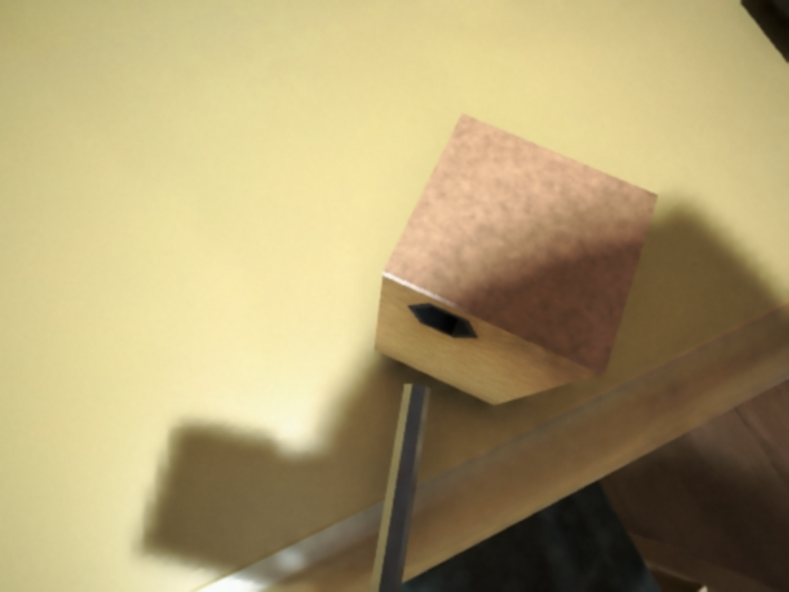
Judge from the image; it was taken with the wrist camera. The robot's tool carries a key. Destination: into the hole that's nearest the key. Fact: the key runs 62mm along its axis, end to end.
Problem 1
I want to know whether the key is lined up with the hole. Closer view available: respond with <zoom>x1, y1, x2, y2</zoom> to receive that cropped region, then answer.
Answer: <zoom>200, 212, 580, 592</zoom>
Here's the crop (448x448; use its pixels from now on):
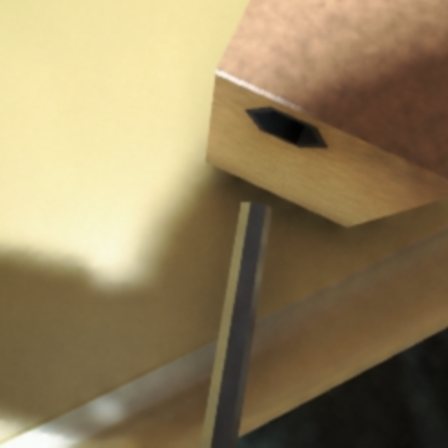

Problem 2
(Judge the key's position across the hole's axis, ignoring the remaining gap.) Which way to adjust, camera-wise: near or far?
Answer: Near.

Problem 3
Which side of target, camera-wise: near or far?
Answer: Far.

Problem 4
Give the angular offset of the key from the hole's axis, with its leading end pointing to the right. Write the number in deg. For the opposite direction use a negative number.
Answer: -14

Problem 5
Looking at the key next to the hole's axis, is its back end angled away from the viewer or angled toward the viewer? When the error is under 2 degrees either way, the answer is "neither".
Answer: neither
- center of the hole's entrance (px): [286, 128]
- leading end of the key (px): [256, 205]
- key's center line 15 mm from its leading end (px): [238, 319]
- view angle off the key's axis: 81 degrees
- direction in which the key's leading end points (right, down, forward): [0.18, -0.92, 0.34]
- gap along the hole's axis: 10.7 mm
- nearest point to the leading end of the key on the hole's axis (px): [255, 199]
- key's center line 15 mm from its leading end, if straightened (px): [211, 310]
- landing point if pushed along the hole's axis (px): [285, 138]
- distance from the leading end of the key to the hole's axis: 4.2 mm
